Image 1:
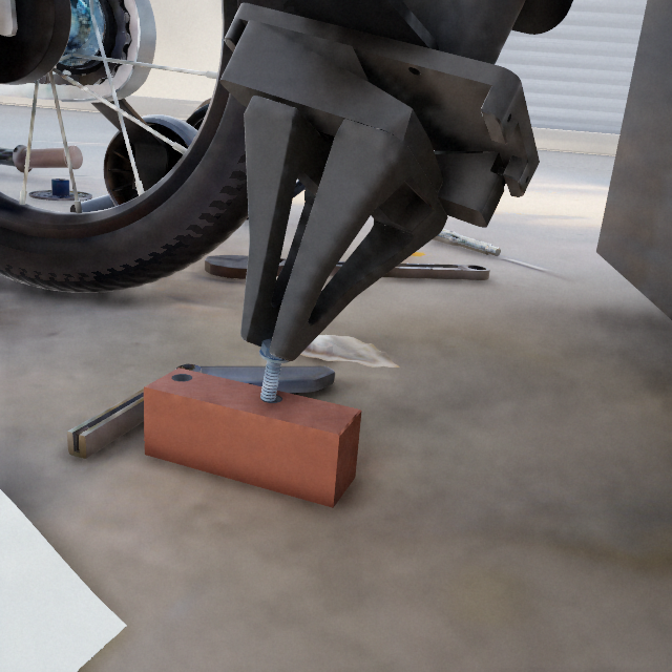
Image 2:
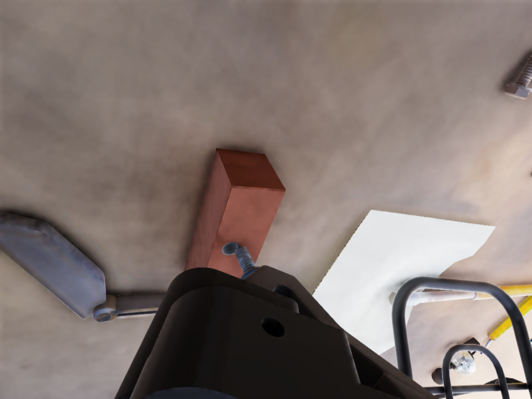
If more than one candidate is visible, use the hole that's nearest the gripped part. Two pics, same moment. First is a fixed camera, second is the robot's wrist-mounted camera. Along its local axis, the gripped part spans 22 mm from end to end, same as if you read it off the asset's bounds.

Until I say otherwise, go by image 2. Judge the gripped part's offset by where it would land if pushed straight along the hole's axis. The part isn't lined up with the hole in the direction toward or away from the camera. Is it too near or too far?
Too far
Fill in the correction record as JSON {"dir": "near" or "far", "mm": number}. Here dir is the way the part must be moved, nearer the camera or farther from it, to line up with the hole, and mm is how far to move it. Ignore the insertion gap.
{"dir": "near", "mm": 1.6}
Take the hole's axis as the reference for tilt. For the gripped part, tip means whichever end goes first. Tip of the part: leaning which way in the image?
Left
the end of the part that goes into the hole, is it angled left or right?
left
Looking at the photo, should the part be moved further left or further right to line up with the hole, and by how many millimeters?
Further left, 3.8 mm
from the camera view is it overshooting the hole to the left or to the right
to the right
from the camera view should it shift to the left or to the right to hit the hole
to the left
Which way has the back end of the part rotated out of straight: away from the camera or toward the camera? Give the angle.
Toward the camera, 6.5°
